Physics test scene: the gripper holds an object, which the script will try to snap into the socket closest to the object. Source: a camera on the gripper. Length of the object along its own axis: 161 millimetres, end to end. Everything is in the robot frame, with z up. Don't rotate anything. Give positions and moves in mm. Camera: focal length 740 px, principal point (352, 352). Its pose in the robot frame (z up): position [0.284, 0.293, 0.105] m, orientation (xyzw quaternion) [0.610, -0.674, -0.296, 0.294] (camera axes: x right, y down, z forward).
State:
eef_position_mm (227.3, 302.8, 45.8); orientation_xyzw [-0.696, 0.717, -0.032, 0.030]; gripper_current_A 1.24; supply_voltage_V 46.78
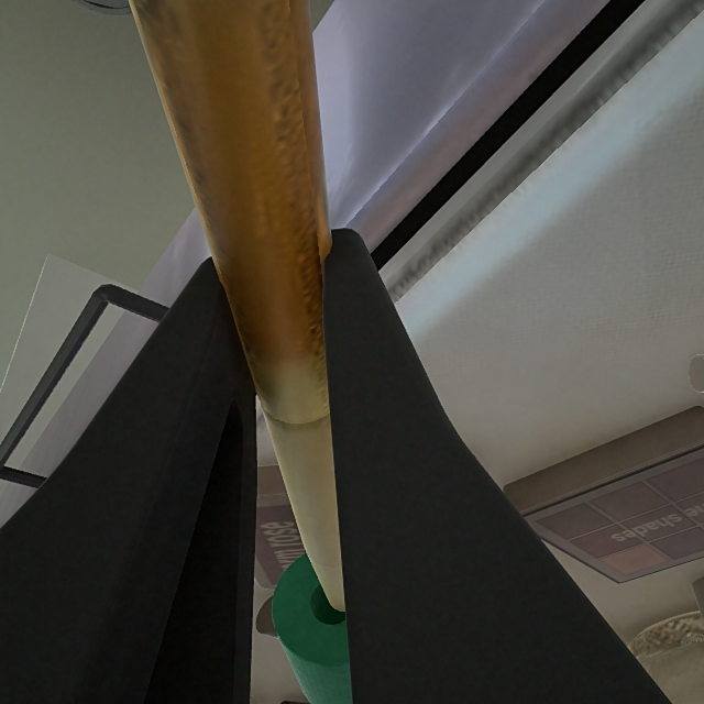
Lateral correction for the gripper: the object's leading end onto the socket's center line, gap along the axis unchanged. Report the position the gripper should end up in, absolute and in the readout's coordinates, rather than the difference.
(227.3, 307.3, 39.5)
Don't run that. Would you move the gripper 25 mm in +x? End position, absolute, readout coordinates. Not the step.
(252.3, 302.8, 45.8)
